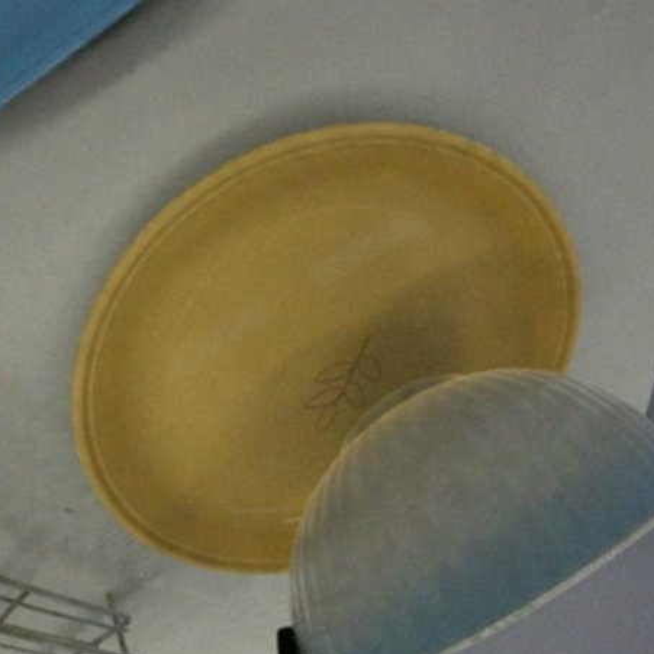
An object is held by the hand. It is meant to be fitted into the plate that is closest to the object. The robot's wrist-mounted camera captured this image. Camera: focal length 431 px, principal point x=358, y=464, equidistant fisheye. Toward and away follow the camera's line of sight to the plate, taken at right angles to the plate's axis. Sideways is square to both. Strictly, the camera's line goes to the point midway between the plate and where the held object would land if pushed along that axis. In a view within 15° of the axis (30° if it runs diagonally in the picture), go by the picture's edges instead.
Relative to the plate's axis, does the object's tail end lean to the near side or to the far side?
far side

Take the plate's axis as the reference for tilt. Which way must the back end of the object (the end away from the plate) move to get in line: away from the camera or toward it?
Toward it

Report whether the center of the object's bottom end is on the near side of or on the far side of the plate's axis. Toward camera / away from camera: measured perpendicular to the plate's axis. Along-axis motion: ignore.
near side

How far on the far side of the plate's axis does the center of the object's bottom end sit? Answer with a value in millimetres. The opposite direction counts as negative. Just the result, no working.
-7.6

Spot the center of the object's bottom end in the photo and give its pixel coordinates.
x=410, y=428

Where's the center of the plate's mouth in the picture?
x=369, y=421

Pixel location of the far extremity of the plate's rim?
x=436, y=516

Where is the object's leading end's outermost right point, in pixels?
x=477, y=387

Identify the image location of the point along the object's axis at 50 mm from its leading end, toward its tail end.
x=494, y=568

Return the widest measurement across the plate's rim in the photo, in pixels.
523 px

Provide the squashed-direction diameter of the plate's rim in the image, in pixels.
395 px

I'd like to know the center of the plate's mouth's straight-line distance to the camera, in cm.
15.2 cm

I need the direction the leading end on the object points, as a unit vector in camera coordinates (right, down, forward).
[-0.42, -0.79, 0.44]

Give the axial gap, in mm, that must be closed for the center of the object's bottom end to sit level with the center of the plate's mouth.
18.2 mm

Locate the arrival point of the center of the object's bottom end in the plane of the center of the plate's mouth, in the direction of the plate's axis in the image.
x=385, y=393

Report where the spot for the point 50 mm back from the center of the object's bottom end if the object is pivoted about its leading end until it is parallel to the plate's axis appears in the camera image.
x=497, y=558

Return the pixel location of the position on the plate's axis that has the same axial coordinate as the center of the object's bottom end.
x=391, y=457
